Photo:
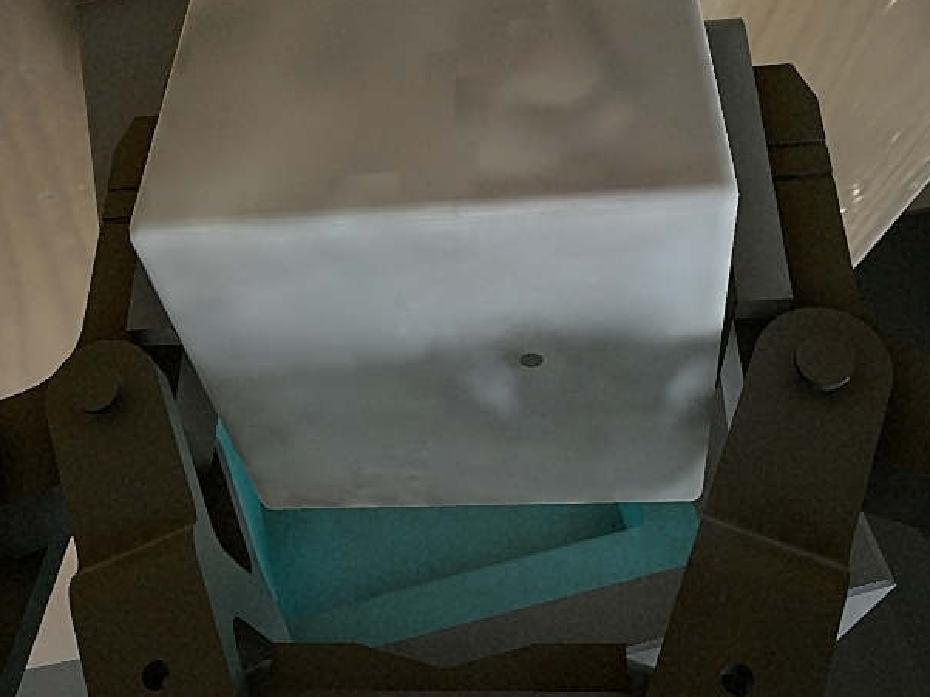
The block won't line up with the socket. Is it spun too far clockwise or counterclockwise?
It's spun 14° too far clockwise.
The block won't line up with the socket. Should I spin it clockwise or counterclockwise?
Spin it 14° counterclockwise.
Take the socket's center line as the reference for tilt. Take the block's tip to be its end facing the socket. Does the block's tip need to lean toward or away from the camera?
It needs to lean away from the camera.
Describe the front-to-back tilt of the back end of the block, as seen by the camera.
Leaning away from the camera
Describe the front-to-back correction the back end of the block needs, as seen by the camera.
Leaning toward the camera
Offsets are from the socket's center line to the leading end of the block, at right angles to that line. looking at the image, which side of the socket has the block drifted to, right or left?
right
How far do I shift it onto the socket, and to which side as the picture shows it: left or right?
12.9 mm to the left
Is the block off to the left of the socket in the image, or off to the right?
It's off to the right.
